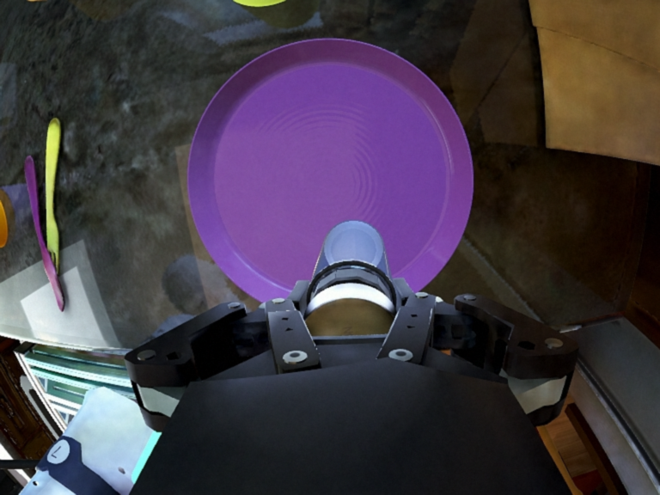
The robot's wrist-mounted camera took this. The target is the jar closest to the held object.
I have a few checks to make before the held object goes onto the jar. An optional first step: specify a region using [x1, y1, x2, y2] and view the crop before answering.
[290, 250, 440, 400]
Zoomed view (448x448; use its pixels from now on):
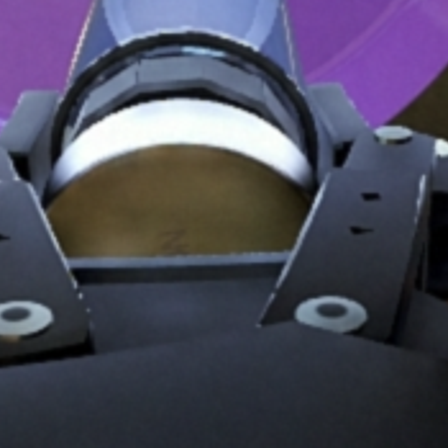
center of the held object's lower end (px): (182, 227)
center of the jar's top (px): (182, 191)
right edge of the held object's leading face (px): (324, 230)
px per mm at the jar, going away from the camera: 5.7
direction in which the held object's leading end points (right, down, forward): [0.06, -0.33, 0.94]
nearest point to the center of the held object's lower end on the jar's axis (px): (182, 196)
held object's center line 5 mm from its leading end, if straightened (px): (181, 246)
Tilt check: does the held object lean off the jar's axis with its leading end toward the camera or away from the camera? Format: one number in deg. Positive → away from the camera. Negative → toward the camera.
0
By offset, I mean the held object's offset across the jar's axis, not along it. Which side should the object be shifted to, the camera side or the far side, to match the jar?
The camera side, 5.5 mm.
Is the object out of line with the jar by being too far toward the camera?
No
